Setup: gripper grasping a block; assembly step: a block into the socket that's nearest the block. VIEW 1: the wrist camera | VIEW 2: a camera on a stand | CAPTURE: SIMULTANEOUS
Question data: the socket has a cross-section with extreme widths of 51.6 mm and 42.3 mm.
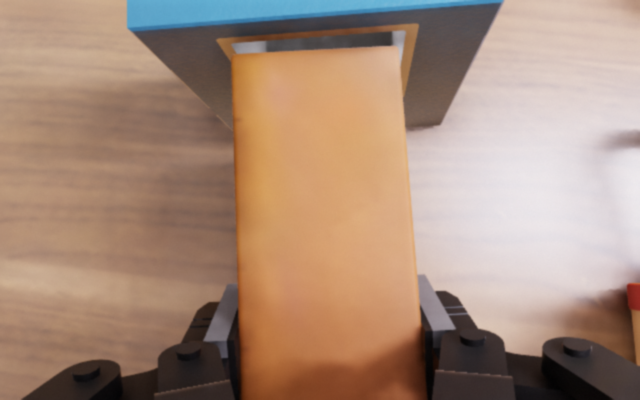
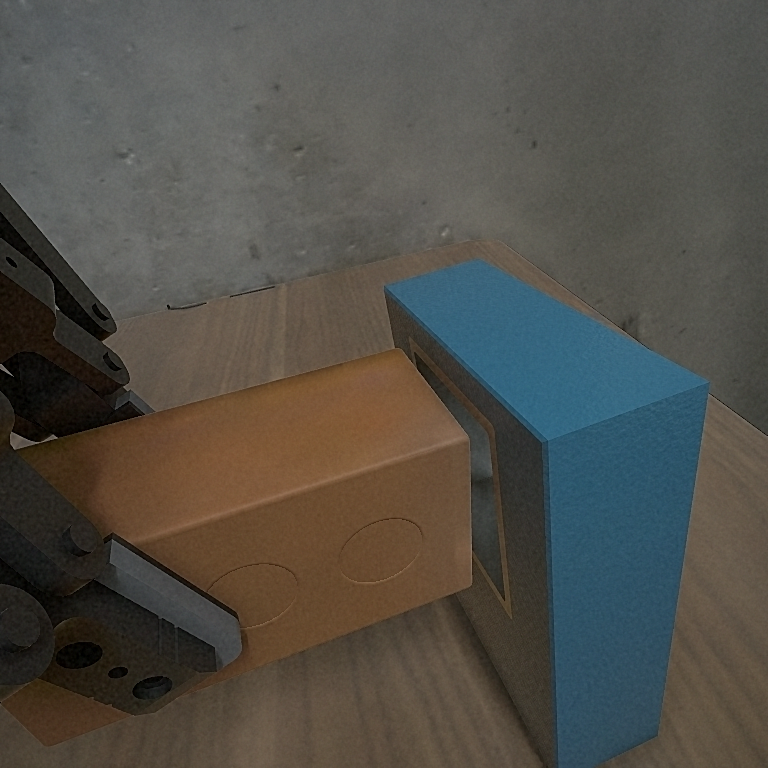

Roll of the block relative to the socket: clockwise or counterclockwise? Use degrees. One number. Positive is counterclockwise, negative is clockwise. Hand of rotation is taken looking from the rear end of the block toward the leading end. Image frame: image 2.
-5

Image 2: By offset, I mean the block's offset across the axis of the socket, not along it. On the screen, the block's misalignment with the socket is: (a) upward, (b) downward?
(a) upward

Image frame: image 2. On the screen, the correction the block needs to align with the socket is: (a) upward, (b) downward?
(b) downward

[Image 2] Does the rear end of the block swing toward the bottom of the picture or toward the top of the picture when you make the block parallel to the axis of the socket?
Down

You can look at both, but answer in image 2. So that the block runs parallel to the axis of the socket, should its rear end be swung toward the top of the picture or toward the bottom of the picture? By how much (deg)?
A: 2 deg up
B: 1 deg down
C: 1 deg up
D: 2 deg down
D

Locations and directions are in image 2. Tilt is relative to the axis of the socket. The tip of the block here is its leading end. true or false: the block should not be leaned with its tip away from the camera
true

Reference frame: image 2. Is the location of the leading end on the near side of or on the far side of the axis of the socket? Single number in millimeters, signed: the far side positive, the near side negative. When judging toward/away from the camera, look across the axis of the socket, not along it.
0.5

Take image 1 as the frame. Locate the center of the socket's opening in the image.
[325, 72]

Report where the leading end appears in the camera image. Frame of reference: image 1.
[315, 85]

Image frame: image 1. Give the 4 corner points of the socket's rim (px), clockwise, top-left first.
[230, 43], [406, 30], [396, 94], [267, 103]

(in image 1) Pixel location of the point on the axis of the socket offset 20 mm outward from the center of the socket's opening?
[328, 141]

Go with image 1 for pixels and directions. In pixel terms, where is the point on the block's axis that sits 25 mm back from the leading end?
[320, 173]

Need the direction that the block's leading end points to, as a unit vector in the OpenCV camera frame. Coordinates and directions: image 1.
[-0.05, -0.98, 0.17]

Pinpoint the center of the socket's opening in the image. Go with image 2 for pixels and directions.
[458, 472]

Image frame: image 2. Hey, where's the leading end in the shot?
[436, 464]

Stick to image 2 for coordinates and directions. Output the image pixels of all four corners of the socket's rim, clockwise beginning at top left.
[413, 350], [488, 433], [505, 603], [438, 496]

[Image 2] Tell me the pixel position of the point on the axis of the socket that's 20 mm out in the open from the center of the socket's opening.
[383, 498]

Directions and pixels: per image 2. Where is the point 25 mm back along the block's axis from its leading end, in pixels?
[342, 494]

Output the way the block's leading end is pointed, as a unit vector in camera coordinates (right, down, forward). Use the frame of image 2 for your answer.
[0.94, -0.26, 0.21]

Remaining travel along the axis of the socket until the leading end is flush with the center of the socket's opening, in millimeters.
4.4 mm

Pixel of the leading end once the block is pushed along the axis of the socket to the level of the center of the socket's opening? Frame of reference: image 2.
[452, 458]

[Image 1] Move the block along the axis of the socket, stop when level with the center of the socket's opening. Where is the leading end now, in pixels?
[315, 70]
